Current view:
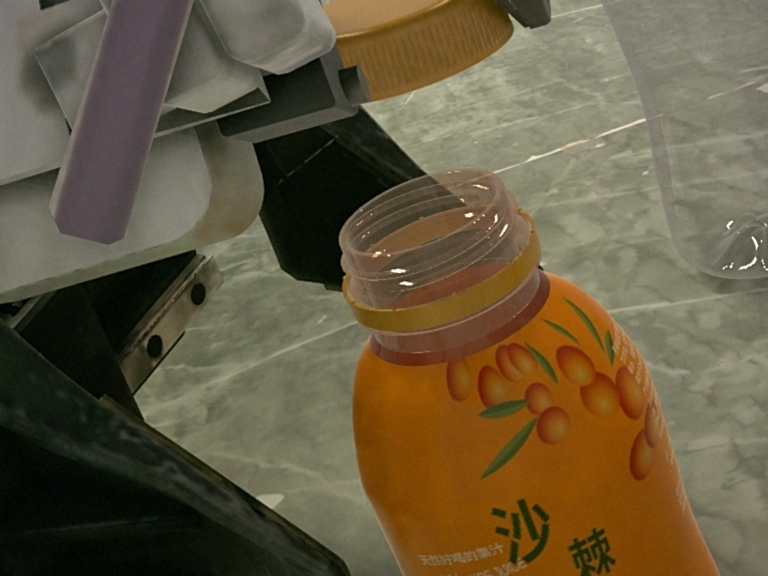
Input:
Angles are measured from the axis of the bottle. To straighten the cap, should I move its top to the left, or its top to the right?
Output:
Top to the left
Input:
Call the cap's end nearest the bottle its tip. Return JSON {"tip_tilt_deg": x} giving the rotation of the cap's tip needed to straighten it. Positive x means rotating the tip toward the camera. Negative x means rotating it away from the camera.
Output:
{"tip_tilt_deg": -4}
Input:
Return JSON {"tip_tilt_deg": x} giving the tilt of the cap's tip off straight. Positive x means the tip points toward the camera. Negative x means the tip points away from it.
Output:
{"tip_tilt_deg": 4}
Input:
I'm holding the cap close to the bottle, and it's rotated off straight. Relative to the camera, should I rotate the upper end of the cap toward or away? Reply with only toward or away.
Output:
toward
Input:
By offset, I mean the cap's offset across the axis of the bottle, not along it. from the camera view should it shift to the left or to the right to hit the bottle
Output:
to the left
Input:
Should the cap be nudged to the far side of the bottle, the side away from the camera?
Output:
Yes
